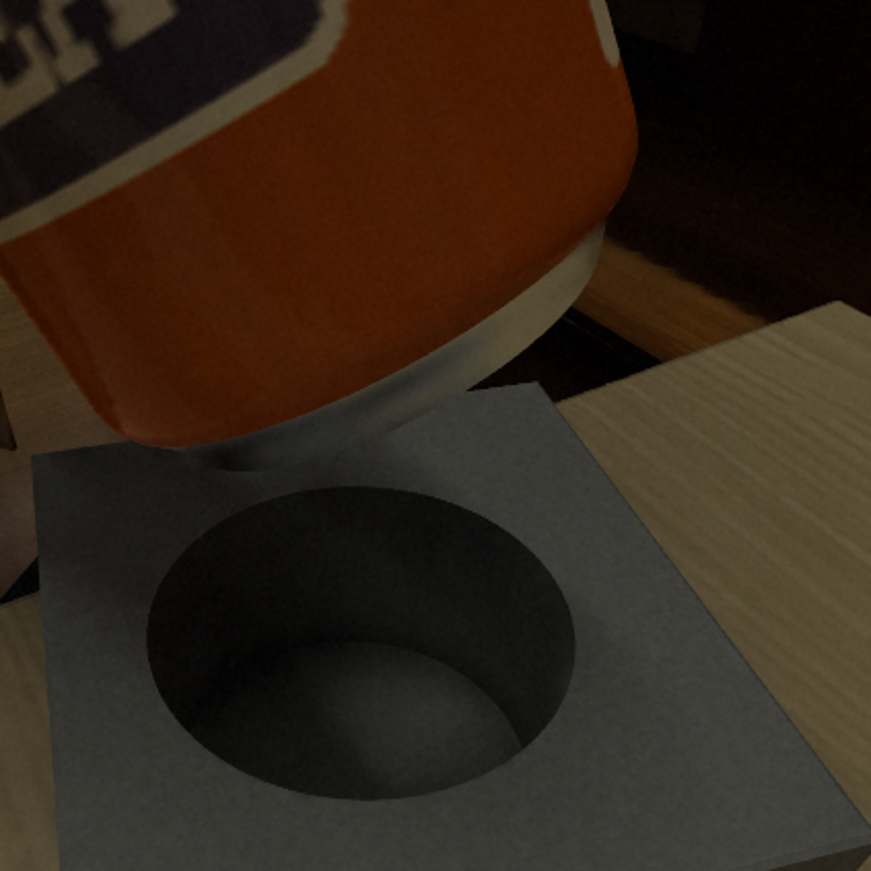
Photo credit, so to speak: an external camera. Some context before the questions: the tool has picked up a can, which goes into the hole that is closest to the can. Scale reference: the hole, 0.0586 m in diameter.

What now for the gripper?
Tilt the can's back end 28° right and 8° to the near side, pivoting on its lower end. Move the can 1 mm left. Then push it straight in.
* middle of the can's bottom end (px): (381,338)
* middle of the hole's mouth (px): (360,619)
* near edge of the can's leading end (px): (360,451)
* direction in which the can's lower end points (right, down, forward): [0.45, 0.71, 0.54]
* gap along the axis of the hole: 42 mm
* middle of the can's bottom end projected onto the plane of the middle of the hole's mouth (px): (366,619)
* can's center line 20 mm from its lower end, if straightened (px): (391,133)
